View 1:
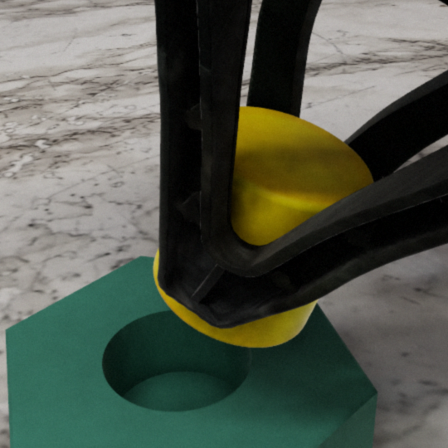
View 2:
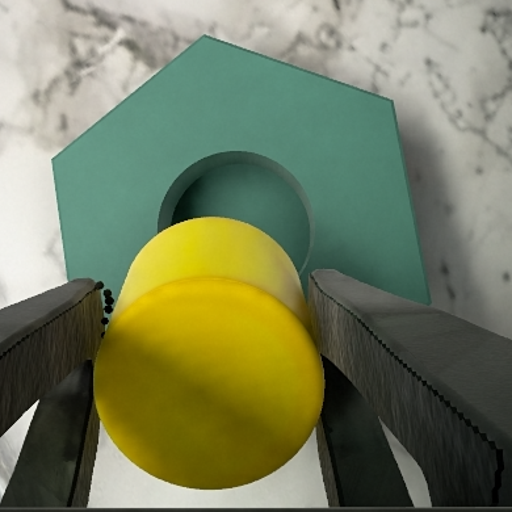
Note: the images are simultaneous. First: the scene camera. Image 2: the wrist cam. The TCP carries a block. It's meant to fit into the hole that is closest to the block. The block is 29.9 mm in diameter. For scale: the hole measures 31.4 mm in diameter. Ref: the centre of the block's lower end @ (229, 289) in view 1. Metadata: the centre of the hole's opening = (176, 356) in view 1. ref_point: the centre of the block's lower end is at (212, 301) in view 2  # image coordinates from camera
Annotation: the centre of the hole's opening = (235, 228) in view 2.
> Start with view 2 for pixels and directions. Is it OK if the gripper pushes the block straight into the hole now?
Not yet. Tilt the block's top 3° left and 20° up in the image, pivoting on its bottom. Shift the block 3 mm right and 14 mm up in the image. Then push it straight in.
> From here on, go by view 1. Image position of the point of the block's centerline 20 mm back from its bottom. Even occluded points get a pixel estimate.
(266, 203)
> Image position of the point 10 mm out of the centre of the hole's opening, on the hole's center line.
(173, 318)
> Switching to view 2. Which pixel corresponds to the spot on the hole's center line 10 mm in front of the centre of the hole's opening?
(232, 225)
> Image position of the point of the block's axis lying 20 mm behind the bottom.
(210, 353)
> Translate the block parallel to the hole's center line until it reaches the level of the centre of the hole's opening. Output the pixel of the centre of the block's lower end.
(222, 297)
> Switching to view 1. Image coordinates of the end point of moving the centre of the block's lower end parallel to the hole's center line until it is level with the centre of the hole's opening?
(231, 382)
